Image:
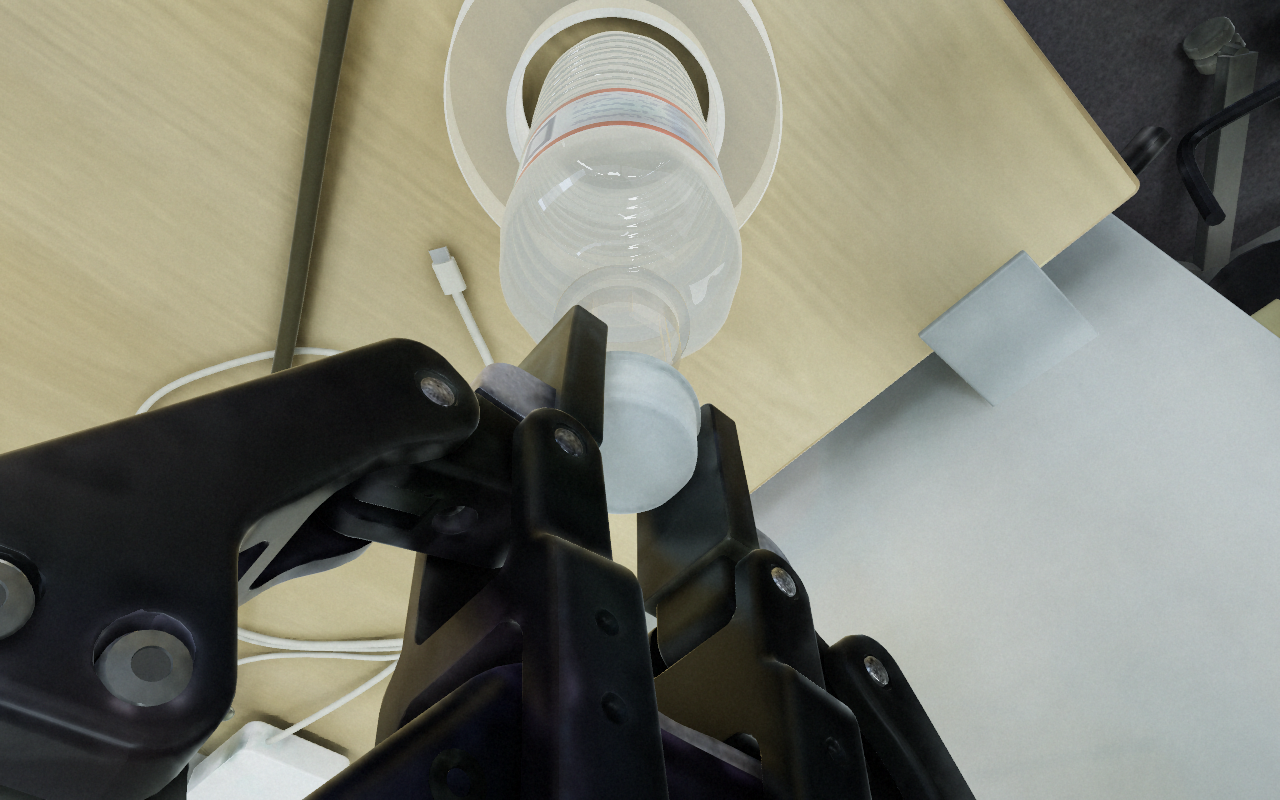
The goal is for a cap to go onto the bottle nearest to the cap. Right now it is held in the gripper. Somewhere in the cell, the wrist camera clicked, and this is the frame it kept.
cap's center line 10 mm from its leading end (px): [619, 452]
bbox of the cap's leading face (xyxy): [541, 349, 700, 477]
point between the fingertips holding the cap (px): [623, 396]
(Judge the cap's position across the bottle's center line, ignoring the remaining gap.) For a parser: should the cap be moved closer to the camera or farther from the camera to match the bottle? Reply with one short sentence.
It should be moved farther from the camera.
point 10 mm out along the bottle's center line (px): [622, 381]
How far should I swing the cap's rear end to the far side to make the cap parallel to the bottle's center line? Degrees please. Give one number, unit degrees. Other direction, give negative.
-1
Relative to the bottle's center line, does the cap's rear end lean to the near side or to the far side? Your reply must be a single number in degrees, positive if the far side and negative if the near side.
1
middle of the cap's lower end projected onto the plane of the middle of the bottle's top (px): [620, 343]
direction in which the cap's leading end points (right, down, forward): [0.01, -0.58, 0.82]
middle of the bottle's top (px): [622, 355]
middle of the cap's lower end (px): [621, 417]
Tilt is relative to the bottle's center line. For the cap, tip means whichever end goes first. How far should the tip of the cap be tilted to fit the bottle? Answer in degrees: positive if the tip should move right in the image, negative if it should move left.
-2°
